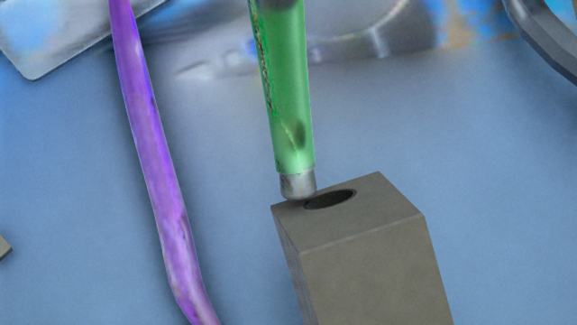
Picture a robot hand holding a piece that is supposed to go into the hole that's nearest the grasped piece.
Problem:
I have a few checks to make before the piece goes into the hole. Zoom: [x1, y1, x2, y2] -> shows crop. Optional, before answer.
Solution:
[180, 40, 400, 260]
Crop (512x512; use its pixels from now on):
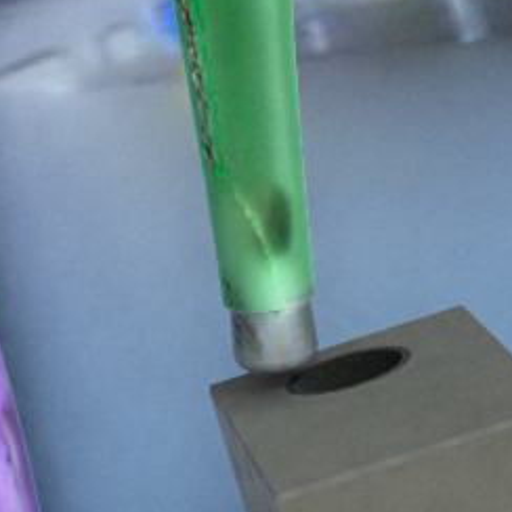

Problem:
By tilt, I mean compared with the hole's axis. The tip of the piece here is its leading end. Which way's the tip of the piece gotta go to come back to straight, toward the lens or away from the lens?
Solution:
Toward

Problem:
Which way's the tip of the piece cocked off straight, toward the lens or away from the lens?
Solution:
Away

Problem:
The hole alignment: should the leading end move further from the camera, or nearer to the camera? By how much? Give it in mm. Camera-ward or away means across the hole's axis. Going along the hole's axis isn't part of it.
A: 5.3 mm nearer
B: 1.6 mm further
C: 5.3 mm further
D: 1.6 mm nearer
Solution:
D

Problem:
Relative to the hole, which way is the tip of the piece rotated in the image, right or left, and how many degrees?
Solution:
Left, 9 degrees

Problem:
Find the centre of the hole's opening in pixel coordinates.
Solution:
(348, 370)

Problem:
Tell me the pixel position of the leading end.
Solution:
(277, 364)

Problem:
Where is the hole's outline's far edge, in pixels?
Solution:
(343, 356)

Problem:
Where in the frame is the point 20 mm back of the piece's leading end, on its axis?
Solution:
(255, 194)

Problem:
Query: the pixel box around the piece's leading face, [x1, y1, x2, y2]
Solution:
[235, 350, 319, 379]

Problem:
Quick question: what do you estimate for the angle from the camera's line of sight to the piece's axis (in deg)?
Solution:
71

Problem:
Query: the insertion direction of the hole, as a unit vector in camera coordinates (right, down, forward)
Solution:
[0.28, 0.93, 0.24]

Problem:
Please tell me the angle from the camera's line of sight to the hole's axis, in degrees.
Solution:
74

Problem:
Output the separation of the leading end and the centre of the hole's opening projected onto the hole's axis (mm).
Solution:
2.5

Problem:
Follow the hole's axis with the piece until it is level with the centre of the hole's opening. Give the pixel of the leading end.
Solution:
(283, 385)
